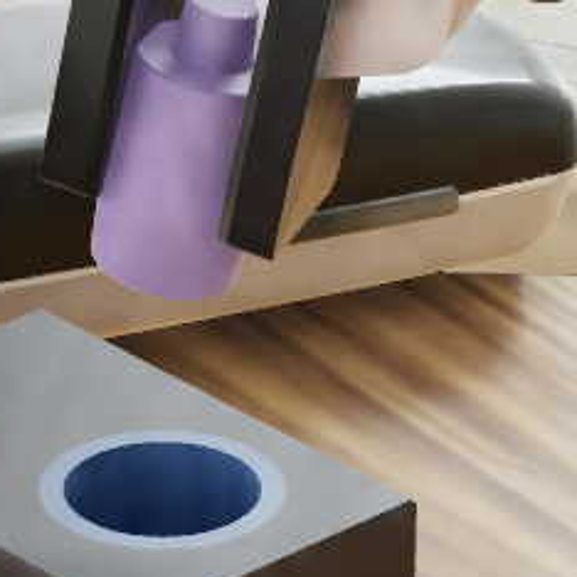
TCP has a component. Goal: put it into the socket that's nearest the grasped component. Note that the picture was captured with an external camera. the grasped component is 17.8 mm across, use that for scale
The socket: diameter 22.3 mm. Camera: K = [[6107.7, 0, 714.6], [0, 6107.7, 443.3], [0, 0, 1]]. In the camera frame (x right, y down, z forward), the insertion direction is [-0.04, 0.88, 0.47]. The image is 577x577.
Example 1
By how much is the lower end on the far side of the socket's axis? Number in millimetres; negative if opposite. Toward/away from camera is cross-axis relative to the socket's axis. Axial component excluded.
3.3
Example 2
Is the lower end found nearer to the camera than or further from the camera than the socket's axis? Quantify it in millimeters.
3.3 mm further
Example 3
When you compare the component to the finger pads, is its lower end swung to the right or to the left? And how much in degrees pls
0°
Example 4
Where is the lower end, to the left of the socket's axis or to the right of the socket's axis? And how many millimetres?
0.3 mm right
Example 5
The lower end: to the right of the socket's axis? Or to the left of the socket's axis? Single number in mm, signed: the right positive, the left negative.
0.3
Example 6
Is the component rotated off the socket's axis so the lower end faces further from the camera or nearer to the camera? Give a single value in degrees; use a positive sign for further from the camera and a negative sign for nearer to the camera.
3
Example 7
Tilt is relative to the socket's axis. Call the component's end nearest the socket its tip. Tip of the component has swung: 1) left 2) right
1
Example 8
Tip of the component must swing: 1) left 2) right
2
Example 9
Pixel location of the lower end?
(164, 262)
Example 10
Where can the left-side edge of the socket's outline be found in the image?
(62, 489)
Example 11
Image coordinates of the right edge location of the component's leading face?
(238, 275)
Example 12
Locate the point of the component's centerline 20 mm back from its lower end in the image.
(199, 106)
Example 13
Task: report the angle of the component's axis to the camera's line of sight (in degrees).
61
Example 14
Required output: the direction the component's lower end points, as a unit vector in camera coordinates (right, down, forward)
[-0.24, 0.84, 0.49]
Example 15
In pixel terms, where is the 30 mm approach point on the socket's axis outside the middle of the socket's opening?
(161, 249)
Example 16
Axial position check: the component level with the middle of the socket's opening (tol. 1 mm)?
No
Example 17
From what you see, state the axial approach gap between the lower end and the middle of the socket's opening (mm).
26.8
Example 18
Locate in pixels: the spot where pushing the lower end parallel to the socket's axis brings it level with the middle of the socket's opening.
(164, 474)
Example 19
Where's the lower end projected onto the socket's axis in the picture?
(161, 276)
